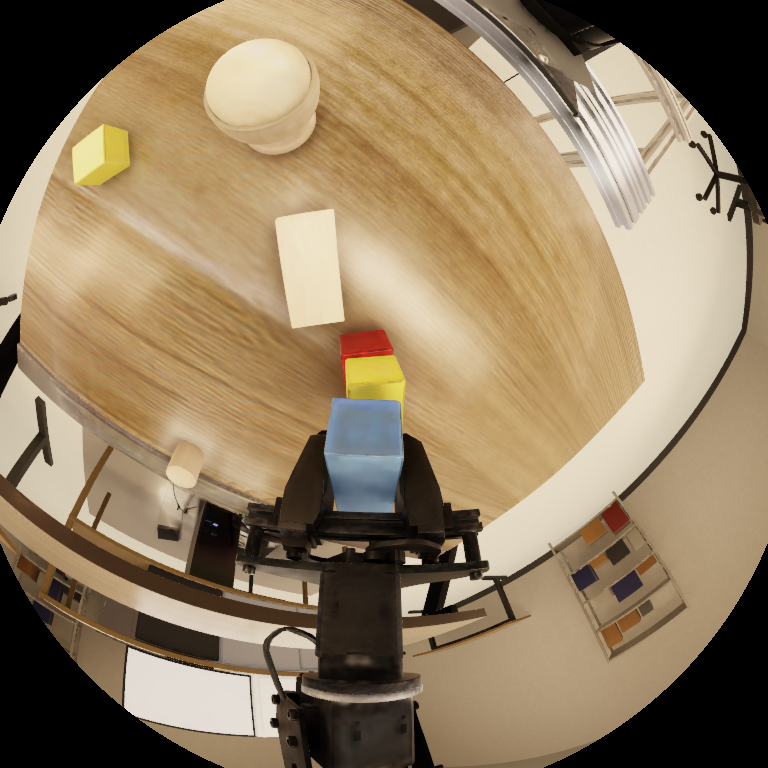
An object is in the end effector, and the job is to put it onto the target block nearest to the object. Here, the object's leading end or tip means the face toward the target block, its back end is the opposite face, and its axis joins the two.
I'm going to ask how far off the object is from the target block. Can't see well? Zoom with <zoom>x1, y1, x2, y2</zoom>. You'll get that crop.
<zoom>290, 350, 470, 530</zoom>
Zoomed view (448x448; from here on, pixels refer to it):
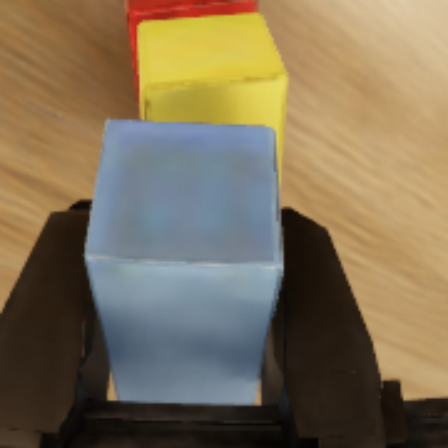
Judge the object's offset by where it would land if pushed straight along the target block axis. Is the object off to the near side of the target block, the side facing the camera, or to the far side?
near
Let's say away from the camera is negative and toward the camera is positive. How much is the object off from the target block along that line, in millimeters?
+3.2 mm
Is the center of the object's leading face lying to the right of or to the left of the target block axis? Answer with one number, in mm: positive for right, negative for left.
-6.4
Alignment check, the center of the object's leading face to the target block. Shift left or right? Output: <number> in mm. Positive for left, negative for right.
-6.4
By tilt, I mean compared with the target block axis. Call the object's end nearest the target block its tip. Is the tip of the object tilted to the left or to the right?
The tip is tilted to the right.
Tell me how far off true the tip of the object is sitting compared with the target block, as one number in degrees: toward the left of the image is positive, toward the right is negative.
-11°
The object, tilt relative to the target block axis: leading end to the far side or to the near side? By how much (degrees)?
near side, 10 deg
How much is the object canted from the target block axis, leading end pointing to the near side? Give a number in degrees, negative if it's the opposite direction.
10
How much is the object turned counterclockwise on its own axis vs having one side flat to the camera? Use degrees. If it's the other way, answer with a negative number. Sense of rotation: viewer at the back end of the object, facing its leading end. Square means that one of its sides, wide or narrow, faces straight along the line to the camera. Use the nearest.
1
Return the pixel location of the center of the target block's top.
[215, 198]
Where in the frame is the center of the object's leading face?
[190, 221]
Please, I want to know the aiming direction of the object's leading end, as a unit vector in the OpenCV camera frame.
[0.00, -0.68, 0.73]
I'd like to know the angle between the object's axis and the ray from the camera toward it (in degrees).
54 deg
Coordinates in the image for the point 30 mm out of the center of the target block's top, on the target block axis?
[240, 300]
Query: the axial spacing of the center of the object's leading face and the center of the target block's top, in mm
8.9 mm
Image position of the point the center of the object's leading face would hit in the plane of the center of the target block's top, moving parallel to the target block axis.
[184, 193]
